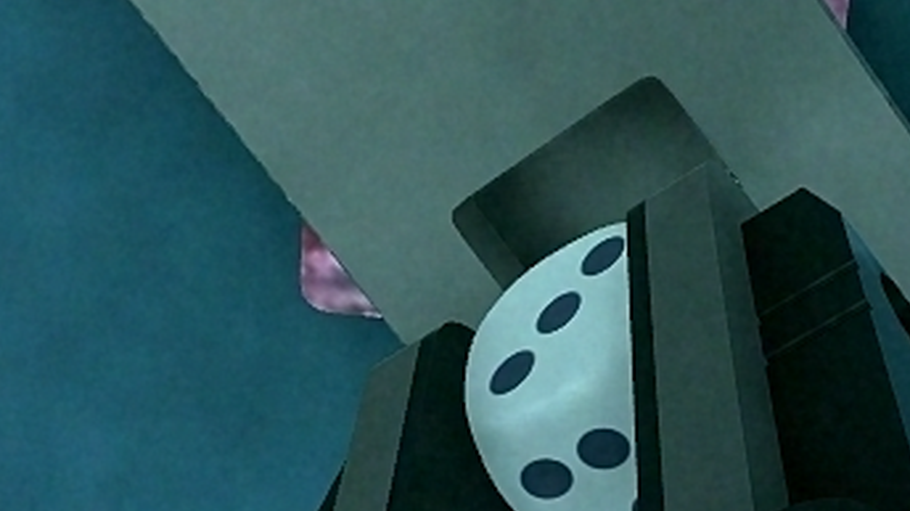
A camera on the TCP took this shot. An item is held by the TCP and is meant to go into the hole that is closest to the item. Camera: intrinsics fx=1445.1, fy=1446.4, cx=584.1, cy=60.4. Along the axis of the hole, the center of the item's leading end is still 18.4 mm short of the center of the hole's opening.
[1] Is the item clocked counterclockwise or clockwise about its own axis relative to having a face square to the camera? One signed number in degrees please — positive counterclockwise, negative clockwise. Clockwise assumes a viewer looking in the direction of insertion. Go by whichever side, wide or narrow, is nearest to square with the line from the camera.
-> 31
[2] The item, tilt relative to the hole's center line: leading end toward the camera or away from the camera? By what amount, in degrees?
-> Toward, 14 degrees
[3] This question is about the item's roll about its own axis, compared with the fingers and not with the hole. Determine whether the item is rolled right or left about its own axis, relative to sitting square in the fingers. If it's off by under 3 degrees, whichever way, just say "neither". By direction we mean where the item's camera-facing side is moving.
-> neither
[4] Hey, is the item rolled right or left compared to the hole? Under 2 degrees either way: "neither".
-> neither
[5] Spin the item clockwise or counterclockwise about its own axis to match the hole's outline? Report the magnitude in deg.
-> 0 degrees
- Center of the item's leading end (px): x=624, y=318
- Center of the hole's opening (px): x=623, y=241
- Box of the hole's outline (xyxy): [443, 67, 801, 406]
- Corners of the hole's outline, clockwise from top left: x=443, y=213, x=655, y=67, x=801, y=269, x=592, y=406
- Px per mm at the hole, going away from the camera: 10.4
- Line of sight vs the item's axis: 37 degrees
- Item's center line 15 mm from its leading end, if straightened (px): x=627, y=405
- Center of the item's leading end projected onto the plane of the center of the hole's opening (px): x=620, y=238
